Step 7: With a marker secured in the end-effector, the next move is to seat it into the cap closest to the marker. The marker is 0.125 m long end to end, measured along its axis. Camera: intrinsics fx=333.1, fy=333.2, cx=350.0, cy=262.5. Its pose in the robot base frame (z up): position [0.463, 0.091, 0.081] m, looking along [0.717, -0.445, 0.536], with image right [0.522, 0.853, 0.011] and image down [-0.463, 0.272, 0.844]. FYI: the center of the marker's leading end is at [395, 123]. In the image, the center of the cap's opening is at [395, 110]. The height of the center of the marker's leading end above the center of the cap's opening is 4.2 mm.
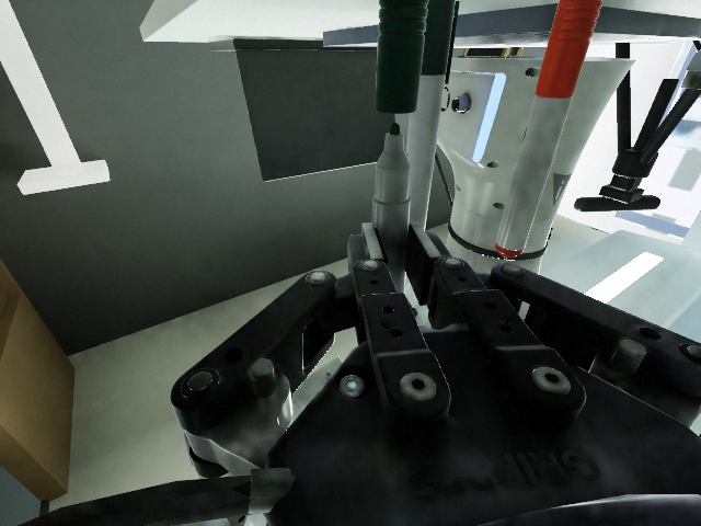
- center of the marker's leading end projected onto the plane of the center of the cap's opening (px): [395, 111]
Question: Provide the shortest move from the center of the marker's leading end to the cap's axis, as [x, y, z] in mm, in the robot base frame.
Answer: [2.0, -1.0, 0.0]
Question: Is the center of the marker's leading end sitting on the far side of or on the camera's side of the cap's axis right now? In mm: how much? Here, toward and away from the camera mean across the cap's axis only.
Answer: Can't tell exactly from this view: somewhere between 6.0 mm to the camera's side and 6.0 mm to the far side. A closer look or another angle would help.
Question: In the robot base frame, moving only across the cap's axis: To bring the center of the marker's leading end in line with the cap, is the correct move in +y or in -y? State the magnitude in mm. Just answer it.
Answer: -y, 1.0 mm
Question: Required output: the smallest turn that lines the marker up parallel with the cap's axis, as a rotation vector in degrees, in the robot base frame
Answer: [1, 0, 0]
